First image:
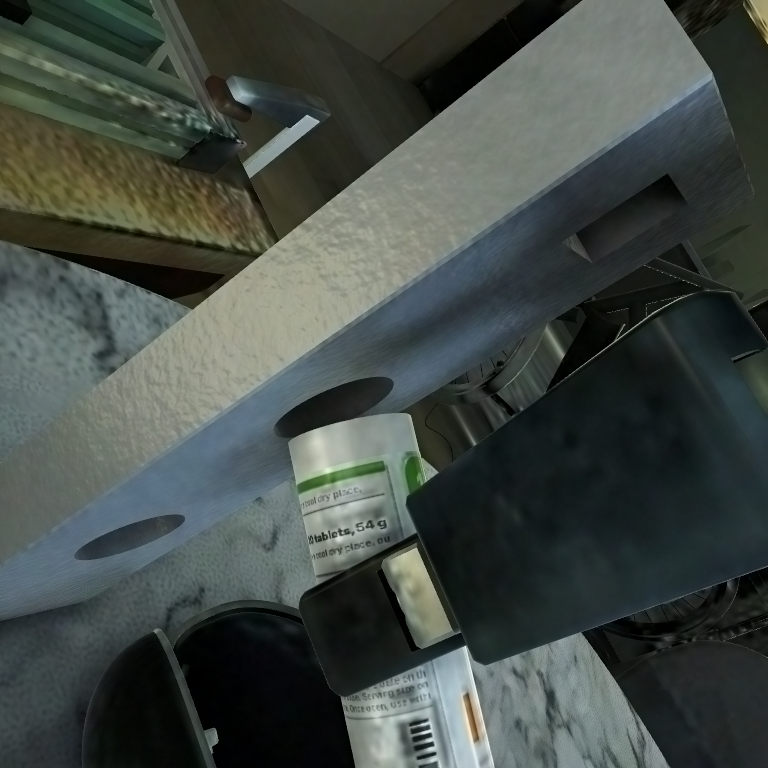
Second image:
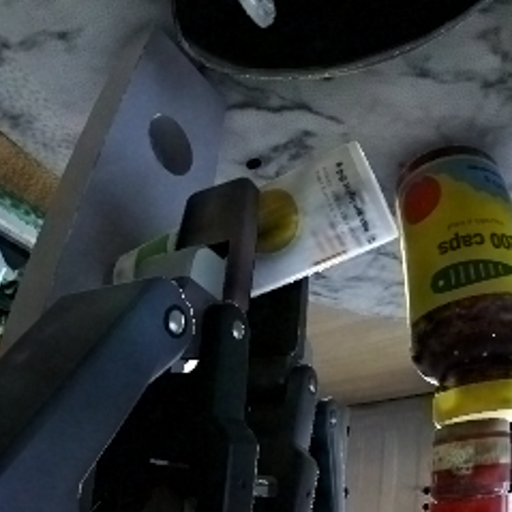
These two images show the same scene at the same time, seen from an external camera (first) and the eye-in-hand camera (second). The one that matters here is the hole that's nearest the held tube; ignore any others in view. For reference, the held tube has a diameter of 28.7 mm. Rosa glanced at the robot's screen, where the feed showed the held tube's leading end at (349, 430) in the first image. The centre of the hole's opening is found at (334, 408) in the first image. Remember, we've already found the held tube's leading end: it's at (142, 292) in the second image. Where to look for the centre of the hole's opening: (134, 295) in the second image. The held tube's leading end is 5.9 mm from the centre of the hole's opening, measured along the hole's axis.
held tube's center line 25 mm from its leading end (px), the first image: (374, 539)
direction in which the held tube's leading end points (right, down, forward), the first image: [-0.22, -0.95, 0.20]
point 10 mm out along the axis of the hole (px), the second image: (154, 291)
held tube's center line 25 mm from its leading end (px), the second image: (203, 266)
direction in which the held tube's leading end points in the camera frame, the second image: [-0.80, 0.38, 0.46]
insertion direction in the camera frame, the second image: [-0.78, 0.22, 0.59]
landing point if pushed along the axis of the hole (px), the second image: (130, 295)
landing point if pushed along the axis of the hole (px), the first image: (340, 407)
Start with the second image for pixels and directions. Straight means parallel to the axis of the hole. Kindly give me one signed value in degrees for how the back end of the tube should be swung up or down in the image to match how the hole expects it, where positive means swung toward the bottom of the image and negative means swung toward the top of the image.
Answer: +9°
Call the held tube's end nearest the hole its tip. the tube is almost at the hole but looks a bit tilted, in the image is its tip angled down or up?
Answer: its tip is angled down.
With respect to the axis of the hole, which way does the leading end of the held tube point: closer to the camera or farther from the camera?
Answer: closer
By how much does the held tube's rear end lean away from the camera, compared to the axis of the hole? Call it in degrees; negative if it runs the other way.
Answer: 7
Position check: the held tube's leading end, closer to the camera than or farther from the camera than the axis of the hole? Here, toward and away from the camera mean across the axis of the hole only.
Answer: closer
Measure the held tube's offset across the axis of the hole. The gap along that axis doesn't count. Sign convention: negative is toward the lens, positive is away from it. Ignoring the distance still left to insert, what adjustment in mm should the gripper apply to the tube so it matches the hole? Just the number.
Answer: 1.6
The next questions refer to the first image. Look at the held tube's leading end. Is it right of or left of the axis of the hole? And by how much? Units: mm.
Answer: 1.3 mm right
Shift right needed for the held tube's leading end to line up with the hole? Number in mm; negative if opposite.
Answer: -1.3
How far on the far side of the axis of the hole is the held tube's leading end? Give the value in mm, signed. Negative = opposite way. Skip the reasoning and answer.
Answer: 0.9
